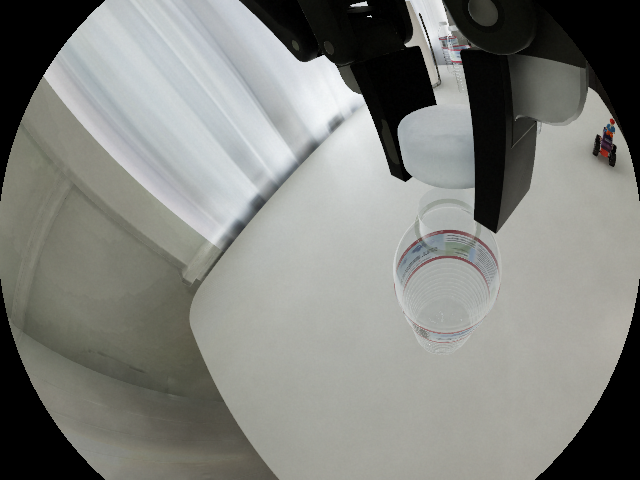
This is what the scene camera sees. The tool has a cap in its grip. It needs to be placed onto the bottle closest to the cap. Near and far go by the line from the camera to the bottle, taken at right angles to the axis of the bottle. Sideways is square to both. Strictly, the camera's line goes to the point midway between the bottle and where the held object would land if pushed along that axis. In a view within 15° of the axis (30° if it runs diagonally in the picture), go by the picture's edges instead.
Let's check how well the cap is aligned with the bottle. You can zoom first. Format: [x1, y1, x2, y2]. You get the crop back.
[350, 100, 540, 290]
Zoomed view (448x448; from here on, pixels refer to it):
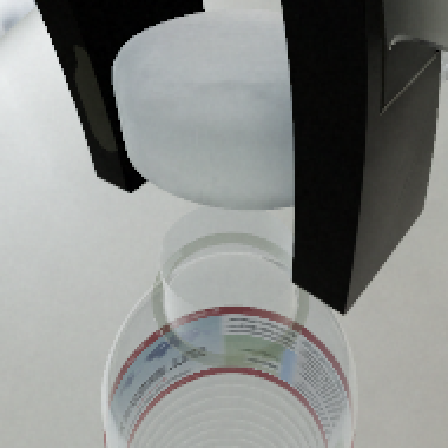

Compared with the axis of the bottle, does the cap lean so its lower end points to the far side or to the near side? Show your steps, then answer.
If it were straight, the cap would be seen about 53° from end-on
It's seen about 59° from end-on
Its top leans 59 - 53 = 6° to the far side, so its lower end points to the near side
Answer: near side

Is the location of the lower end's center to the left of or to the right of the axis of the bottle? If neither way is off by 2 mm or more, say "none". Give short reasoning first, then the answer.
Lower end at (243, 137), bottle at (228, 252)
Gap along the axis ≈ 24.0 mm
Pushed straight on, it lands at (251, 270)
Its miss has a component of 22.1 px right
Scale that way ≈ 6.36 px/mm
Offset = 22.1 / 6.36 = 3.5 mm
Answer: right

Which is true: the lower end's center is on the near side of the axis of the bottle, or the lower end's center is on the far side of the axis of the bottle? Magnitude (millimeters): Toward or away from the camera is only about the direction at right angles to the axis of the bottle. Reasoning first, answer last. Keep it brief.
Lower end at (243, 137), bottle at (228, 252)
Gap along the axis ≈ 24.0 mm
Pushed straight on, it lands at (251, 270)
Its miss has a component of 17.8 px to the near side
Scale that way ≈ 5.13 px/mm
Offset = 17.8 / 5.13 = 3.5 mm
Answer: 3.5 mm to the near side

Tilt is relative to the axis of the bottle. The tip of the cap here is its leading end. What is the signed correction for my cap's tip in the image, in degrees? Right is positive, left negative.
2°
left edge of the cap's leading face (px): (127, 143)
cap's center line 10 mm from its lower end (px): (234, 57)
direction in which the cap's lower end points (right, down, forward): [0.40, 0.63, 0.66]
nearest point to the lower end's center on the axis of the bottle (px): (213, 122)
